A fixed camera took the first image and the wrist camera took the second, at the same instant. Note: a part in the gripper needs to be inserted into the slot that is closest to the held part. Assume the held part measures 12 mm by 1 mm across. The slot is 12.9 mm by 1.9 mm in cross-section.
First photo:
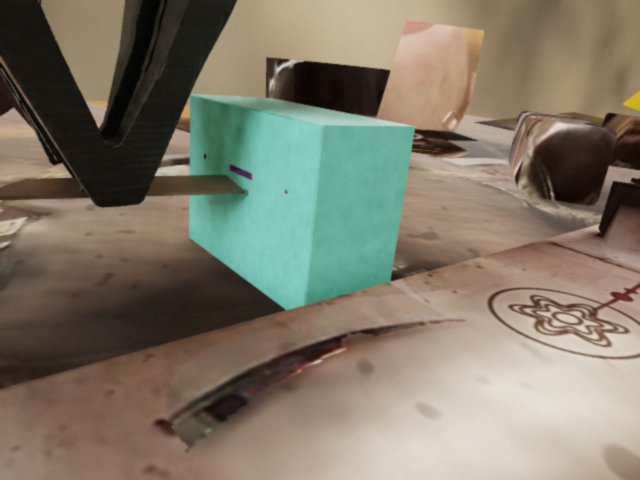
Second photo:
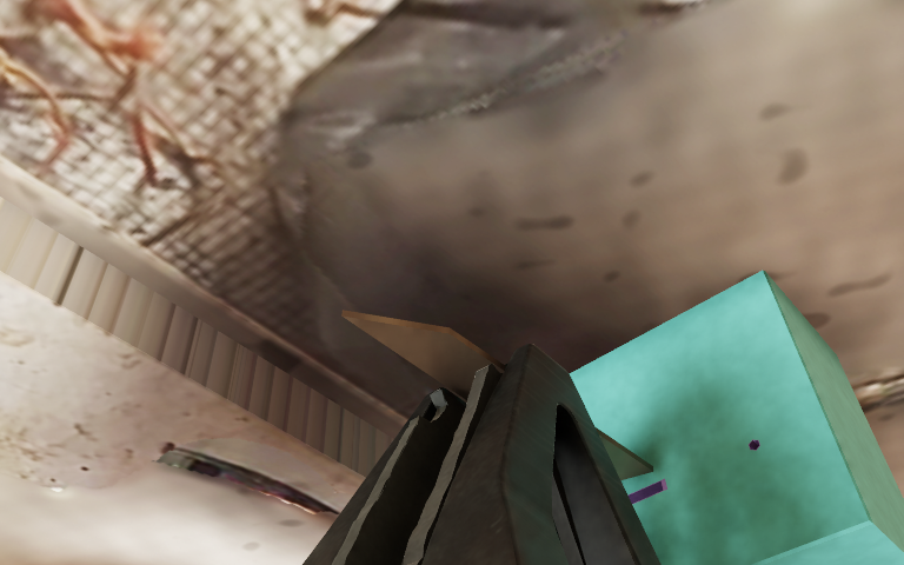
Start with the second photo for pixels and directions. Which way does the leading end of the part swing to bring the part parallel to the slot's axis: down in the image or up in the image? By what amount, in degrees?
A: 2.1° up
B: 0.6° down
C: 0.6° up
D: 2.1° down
D

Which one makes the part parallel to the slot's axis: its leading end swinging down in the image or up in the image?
down

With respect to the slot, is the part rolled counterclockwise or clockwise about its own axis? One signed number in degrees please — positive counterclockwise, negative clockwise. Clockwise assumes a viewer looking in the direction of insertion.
-9.9

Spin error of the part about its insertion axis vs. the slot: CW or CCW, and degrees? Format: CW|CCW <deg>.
CW 9.9

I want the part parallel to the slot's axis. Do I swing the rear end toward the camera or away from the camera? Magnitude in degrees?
away, 1.5°

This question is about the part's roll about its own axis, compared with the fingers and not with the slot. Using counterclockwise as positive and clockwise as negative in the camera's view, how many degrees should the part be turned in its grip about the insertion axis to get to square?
+8.0°

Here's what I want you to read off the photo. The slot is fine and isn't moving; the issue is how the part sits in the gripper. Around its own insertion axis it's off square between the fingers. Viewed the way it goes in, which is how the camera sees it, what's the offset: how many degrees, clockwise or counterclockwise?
8.0 degrees clockwise

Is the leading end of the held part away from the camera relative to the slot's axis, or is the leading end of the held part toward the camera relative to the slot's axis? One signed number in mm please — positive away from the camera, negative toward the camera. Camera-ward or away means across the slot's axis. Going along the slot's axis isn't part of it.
+2.6

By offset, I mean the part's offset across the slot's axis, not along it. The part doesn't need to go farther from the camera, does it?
No, it doesn't.
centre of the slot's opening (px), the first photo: (240, 172)
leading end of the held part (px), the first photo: (234, 183)
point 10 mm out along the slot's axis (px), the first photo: (209, 173)
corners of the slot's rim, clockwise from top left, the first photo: (230, 164), (251, 173), (251, 180), (230, 170)
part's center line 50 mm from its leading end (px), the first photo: (46, 189)
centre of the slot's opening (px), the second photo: (630, 499)
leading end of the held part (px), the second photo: (624, 477)
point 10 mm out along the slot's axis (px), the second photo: (598, 476)
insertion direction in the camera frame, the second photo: [0.65, 0.52, 0.55]
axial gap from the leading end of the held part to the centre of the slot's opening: 1.6 mm
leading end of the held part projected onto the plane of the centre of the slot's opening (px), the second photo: (628, 480)
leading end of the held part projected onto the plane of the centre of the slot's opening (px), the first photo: (239, 183)

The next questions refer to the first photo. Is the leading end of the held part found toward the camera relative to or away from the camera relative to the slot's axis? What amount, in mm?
away, 1.4 mm

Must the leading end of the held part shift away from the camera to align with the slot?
no

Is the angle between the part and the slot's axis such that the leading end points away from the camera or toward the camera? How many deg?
away, 1.4°
